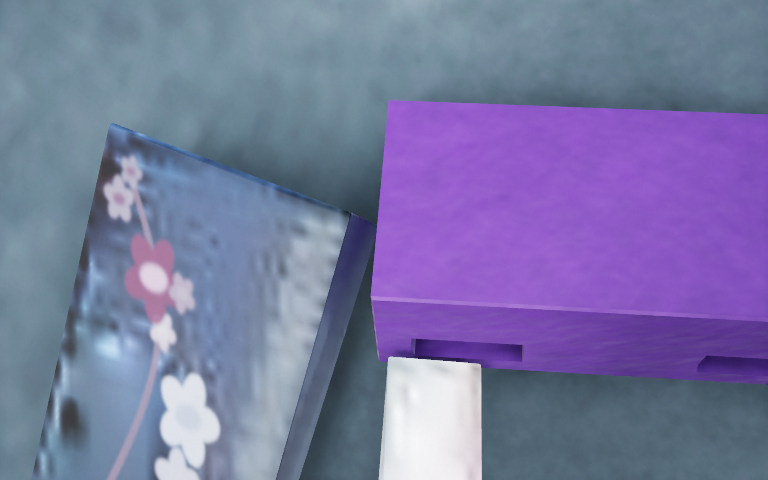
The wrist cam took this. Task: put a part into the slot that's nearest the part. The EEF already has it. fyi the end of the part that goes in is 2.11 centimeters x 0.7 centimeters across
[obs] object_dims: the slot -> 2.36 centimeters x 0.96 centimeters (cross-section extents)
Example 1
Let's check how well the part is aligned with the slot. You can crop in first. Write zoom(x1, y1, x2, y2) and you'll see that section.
zoom(270, 140, 610, 480)
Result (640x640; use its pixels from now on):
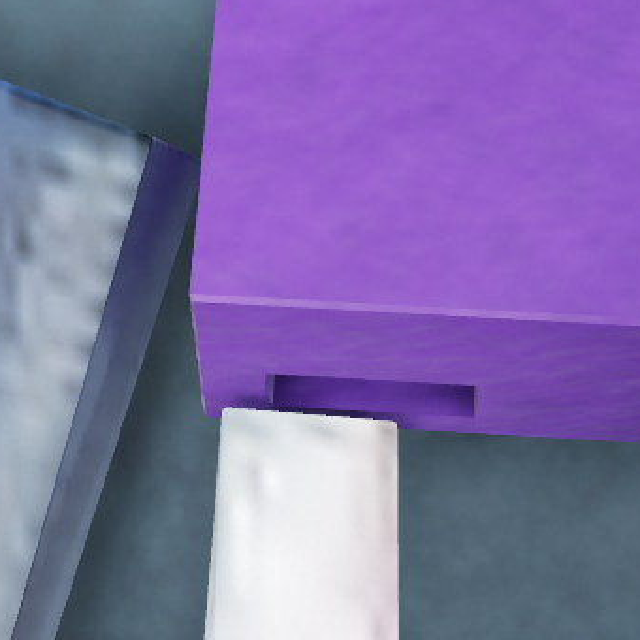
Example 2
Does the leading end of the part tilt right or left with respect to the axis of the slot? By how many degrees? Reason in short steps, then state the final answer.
Leading end at [308, 424]
20 mm back along its center line: [302, 600]
If it were straight, that would be at [300, 600]
The difference has a component of 2.1 px right
At about 9.33 px/mm, that's 2.1 / 9.33 = 0.2 mm
Its tail end leans asin(0.2 / 20) = 1° that way, so its leading end points left
Final answer: Left, 1°
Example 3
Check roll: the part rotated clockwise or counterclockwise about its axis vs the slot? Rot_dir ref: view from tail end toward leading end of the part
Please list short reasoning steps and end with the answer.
Across its leading end, its midline runs from [221, 416] to [396, 432]
Matched to the slot, that would run from [220, 420] to [397, 428]
So it's rolled about 7° clockwise
Final answer: Clockwise
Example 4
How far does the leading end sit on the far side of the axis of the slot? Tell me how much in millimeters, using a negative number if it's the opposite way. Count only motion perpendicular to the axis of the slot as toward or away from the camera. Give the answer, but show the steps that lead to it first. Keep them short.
Leading end at [308, 424], slot at [371, 395]
Gap along the axis ≈ 1.7 mm
Pushed straight in, it lands at [309, 410]
Its miss has a component of 17.9 px away from the camera
Scale that way ≈ 3.21 px/mm
Offset = 17.9 / 3.21 = 5.6 mm
Final answer: 5.6
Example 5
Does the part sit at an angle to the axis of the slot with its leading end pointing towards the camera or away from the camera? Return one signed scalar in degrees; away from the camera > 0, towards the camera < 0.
1
